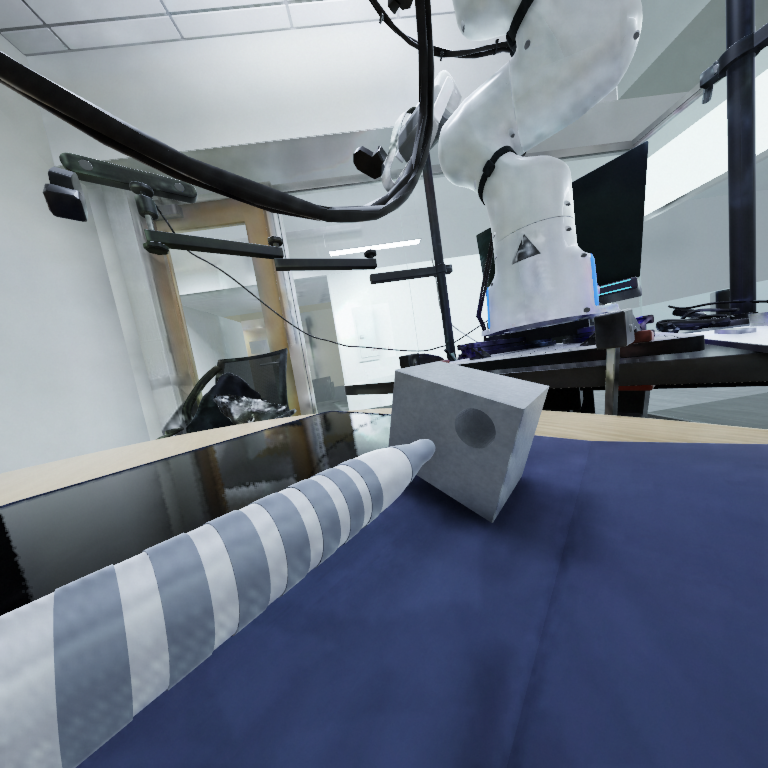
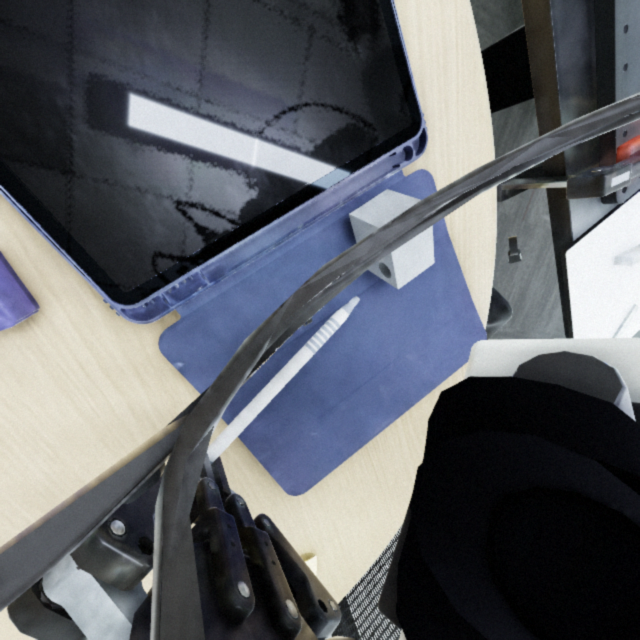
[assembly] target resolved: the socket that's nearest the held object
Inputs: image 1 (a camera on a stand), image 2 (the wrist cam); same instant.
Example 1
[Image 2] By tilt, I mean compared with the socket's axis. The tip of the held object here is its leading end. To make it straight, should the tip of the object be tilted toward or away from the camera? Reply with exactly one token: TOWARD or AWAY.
TOWARD
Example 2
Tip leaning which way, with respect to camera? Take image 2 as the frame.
Away from the camera.
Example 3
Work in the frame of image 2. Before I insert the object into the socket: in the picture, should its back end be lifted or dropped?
Lifted
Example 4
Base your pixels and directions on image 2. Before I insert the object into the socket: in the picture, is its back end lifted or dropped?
Dropped
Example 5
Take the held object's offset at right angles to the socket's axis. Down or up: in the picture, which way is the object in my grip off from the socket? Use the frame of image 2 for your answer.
down
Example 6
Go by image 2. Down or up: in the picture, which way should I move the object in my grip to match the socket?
up
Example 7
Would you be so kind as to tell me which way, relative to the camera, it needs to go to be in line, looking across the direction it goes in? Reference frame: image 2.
Away from the camera
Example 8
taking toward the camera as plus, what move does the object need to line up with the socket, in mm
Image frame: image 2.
-3.4 mm
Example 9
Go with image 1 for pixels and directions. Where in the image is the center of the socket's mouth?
[473, 428]
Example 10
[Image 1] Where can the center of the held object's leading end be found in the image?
[428, 446]
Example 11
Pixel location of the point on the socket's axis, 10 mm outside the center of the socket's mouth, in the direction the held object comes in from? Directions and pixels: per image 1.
[459, 438]
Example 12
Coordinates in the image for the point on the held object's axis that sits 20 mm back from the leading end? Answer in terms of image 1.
[376, 478]
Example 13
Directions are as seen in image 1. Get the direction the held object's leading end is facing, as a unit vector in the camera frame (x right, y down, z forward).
[0.59, -0.05, 0.81]
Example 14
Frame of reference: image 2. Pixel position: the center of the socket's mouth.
[384, 270]
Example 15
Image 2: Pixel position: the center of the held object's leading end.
[358, 297]
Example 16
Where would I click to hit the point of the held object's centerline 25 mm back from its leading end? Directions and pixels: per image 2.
[334, 322]
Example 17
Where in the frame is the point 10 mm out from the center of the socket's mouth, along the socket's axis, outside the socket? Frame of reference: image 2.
[374, 278]
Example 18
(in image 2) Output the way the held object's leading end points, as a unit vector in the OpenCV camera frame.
[0.68, -0.71, 0.18]
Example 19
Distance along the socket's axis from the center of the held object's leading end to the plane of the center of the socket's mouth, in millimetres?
29.3 mm
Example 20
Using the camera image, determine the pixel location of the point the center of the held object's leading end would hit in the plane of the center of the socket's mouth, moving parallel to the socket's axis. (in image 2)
[390, 274]
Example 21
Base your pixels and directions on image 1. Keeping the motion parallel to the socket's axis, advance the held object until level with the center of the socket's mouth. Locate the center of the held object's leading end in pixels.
[479, 413]
